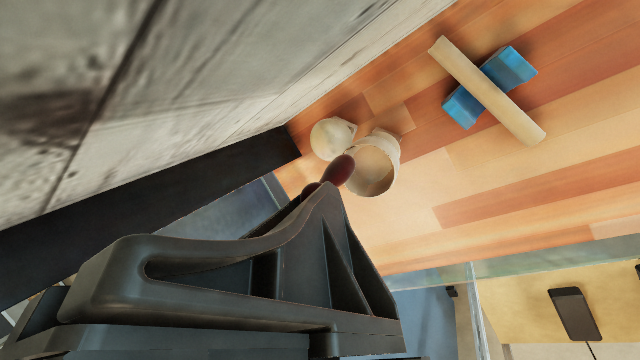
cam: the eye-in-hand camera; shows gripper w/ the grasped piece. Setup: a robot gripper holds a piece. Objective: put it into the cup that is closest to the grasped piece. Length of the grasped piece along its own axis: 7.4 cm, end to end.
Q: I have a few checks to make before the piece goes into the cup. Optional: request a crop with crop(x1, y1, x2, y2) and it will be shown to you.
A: crop(280, 110, 420, 250)
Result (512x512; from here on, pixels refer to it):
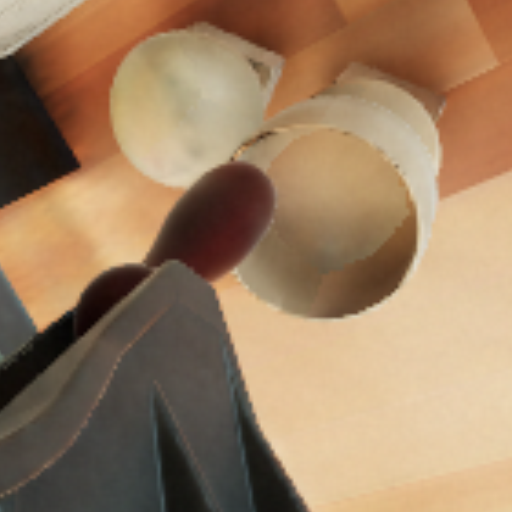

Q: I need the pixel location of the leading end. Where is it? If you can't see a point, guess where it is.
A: (240, 196)

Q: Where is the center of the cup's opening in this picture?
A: (311, 227)

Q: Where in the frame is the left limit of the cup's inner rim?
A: (215, 212)

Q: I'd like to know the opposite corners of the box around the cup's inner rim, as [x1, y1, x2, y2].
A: [215, 128, 416, 318]

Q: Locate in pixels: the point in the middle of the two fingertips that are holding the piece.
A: (139, 297)

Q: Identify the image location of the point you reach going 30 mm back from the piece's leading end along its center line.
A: (197, 245)

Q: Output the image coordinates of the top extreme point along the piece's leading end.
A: (242, 159)

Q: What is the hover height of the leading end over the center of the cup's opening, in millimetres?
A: 1.0 mm

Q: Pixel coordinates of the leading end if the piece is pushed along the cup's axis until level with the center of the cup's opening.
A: (242, 195)

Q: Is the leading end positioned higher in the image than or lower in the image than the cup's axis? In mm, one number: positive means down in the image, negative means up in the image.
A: -5.1

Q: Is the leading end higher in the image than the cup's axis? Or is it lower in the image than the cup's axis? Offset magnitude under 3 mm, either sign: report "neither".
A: Higher

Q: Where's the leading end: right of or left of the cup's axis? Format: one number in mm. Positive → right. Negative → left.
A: -16.3

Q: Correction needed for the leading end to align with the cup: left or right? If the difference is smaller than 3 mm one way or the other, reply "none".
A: Right

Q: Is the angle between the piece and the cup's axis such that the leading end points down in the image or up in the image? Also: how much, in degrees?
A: Down, 1°

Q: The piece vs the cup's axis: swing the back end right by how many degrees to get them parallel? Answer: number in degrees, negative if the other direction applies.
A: -1
